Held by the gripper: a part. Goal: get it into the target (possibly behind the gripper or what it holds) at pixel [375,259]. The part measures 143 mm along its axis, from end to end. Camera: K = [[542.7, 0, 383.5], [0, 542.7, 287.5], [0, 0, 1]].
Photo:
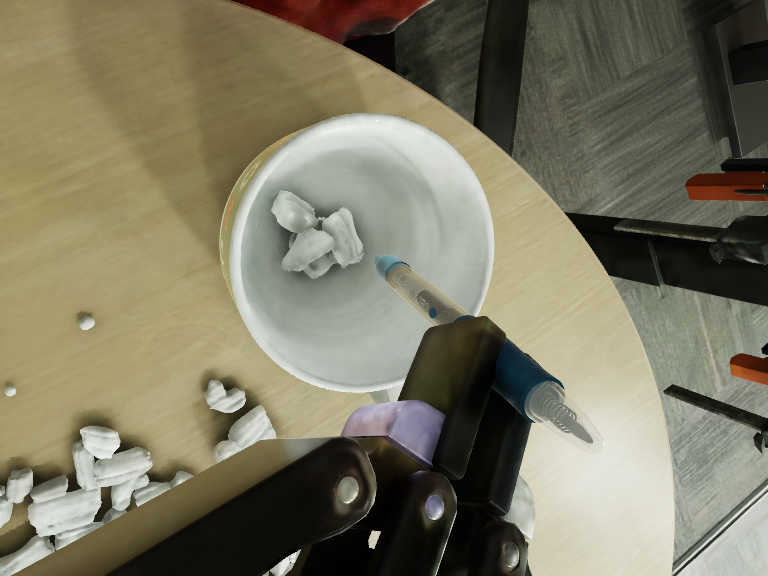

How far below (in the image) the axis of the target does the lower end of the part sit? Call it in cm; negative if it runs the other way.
-0.02

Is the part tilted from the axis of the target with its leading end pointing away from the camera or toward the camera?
away

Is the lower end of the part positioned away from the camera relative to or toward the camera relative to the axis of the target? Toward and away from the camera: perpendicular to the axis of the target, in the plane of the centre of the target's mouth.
toward

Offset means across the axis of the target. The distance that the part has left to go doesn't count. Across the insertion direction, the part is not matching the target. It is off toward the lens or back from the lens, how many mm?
Toward the lens, 0.9 mm.
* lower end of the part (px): (377, 260)
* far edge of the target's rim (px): (479, 300)
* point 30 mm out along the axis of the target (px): (404, 271)
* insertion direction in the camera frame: [-0.38, -0.19, 0.91]
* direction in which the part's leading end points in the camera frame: [-0.28, -0.28, 0.92]
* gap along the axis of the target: 0.44 cm
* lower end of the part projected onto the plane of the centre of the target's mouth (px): (374, 258)
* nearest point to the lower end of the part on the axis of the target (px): (379, 261)
